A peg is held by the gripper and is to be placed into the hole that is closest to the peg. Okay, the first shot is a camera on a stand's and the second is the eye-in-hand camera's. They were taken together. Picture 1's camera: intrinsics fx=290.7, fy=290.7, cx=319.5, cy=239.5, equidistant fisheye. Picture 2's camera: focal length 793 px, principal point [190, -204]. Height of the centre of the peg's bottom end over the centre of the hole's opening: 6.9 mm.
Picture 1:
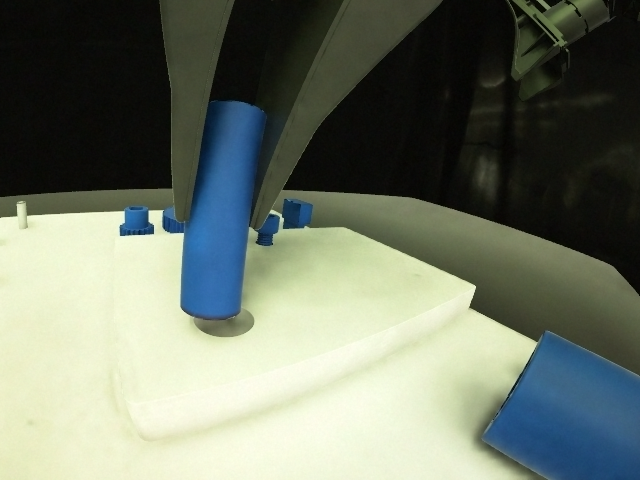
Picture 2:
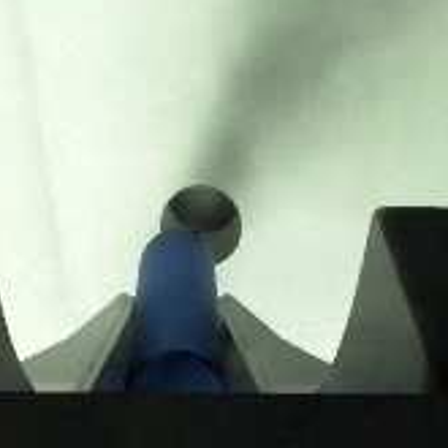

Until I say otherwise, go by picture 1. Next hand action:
Swing the peg's tail end 3° left and 10° towards the camera, pivoting on its leading end. Shift the peg 3.7 mm right and 6.0 mm away from the camera. Then slide it straight in.

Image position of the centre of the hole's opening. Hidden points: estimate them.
[224, 318]

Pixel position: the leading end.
[210, 308]

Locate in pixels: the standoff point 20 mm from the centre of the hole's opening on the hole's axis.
[226, 252]

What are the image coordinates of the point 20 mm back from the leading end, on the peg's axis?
[216, 229]

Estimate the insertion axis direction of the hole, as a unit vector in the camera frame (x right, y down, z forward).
[-0.16, 0.95, 0.28]

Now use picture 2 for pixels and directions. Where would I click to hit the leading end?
[176, 268]

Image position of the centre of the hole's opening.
[201, 226]

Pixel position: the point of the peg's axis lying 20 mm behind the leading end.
[176, 315]

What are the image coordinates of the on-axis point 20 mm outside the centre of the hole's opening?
[195, 282]

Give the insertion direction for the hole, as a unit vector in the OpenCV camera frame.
[0.06, 0.02, 1.00]

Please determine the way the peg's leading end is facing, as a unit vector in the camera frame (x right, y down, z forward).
[-0.01, 0.17, 0.99]

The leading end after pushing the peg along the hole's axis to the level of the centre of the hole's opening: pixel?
[179, 250]

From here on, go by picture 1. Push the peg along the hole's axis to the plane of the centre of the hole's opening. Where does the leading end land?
[210, 330]

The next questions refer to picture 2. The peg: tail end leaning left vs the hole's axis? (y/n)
no

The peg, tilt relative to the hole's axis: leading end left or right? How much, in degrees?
3° left

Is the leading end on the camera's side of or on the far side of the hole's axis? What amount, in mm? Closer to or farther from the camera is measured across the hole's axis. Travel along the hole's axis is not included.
5.8 mm to the far side

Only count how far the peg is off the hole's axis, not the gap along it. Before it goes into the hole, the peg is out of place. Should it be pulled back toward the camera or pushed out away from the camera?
Pulled back
